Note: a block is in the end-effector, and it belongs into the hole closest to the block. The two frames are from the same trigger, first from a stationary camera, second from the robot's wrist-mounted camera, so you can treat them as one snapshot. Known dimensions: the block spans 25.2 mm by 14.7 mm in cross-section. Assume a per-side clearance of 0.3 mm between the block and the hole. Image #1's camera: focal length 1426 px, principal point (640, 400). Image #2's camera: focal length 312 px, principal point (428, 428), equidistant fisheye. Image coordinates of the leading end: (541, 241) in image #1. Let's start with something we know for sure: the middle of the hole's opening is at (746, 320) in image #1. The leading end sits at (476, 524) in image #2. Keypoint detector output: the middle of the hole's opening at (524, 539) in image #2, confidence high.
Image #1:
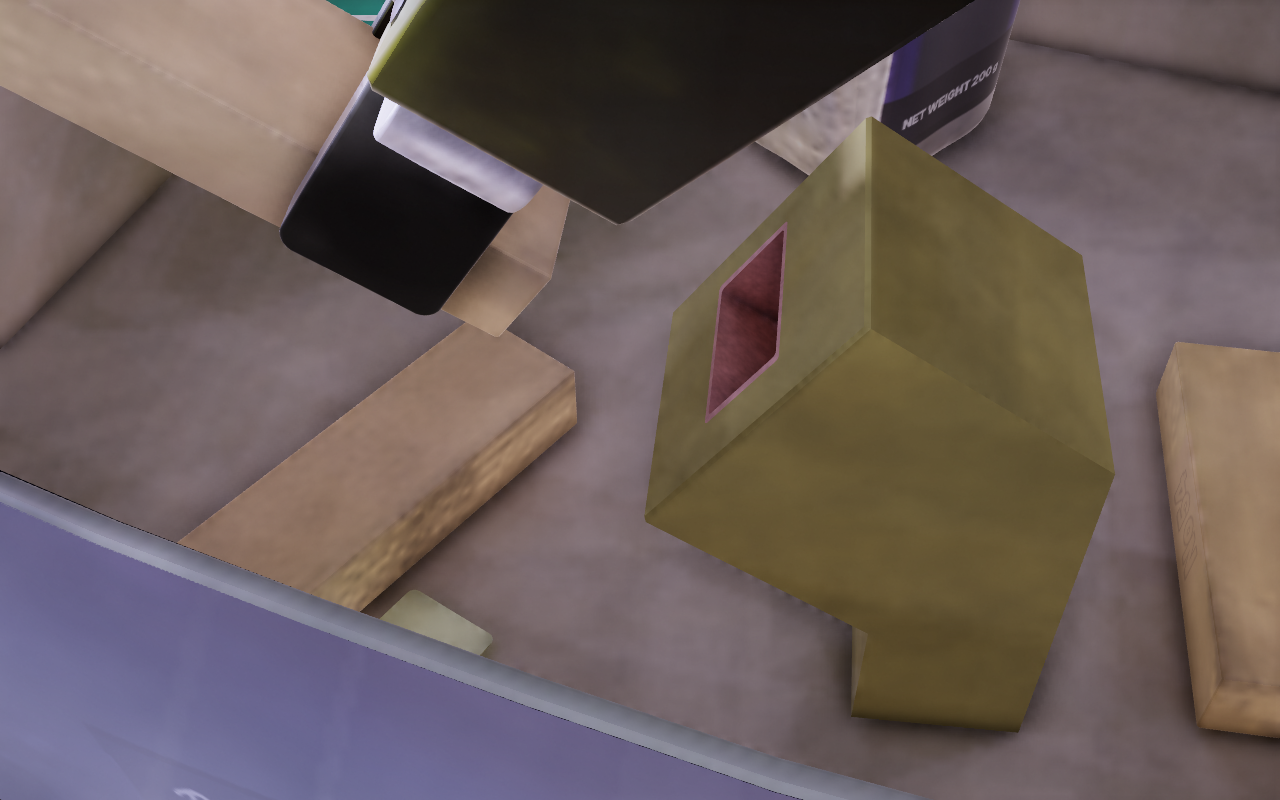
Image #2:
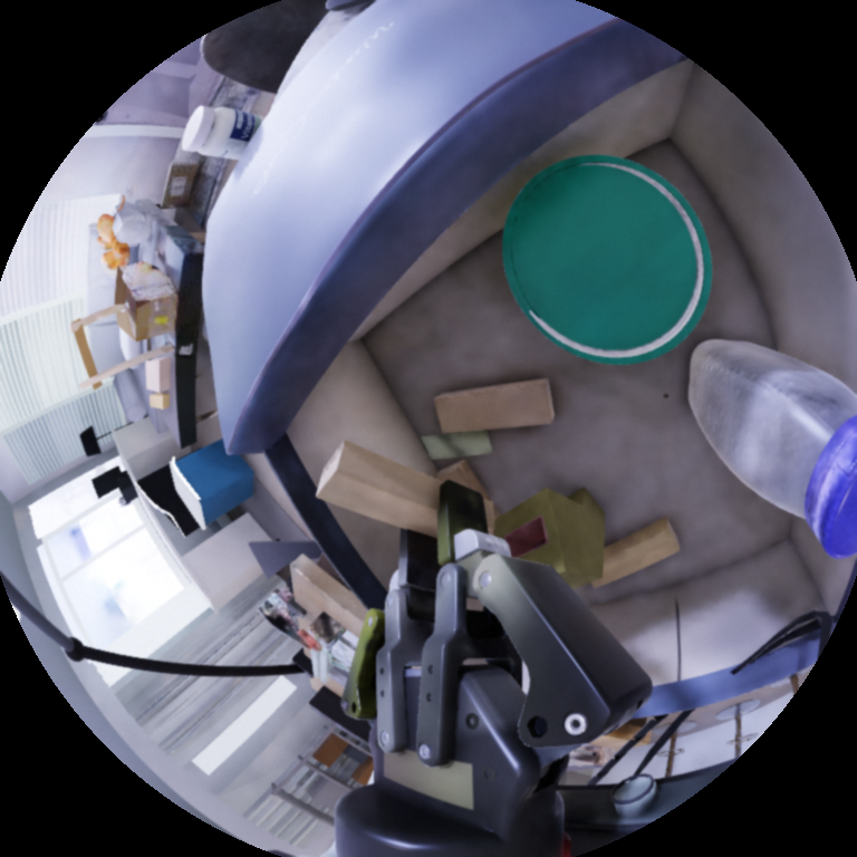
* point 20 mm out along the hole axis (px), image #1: (629, 252)
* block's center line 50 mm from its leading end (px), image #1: (185, 49)
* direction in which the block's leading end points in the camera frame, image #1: [0.84, 0.43, 0.34]
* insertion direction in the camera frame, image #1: [0.83, 0.45, 0.34]
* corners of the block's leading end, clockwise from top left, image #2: (460, 520), (493, 501), (495, 529), (460, 545)
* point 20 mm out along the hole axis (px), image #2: (499, 531)
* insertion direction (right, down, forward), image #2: [0.82, 0.41, 0.41]
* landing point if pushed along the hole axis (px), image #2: (518, 538)
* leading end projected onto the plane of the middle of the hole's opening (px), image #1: (734, 350)
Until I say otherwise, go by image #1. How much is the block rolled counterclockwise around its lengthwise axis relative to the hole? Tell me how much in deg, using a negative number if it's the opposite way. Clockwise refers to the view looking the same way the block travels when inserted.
-4
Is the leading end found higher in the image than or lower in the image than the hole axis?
lower
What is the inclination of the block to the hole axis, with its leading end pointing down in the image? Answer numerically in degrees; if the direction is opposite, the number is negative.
-1
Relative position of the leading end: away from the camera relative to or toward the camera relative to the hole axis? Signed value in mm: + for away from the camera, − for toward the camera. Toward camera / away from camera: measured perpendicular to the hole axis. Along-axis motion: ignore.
-2
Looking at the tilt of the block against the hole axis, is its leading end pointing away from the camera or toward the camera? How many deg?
0°
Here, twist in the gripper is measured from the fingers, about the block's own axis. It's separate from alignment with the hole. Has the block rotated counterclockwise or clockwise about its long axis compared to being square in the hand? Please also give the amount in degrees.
clockwise, 6°
